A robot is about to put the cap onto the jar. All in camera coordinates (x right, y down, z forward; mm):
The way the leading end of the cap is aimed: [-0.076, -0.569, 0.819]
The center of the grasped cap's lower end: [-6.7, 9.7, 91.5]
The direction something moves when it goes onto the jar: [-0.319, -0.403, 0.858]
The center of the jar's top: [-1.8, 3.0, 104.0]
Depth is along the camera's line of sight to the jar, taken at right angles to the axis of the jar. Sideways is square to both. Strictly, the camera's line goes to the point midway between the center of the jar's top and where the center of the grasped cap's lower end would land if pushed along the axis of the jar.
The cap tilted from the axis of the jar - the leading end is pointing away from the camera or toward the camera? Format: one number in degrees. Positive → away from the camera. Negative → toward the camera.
-2.6
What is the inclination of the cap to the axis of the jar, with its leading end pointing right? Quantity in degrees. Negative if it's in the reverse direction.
16.9
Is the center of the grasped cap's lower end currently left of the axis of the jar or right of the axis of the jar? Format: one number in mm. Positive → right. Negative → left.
-8.6
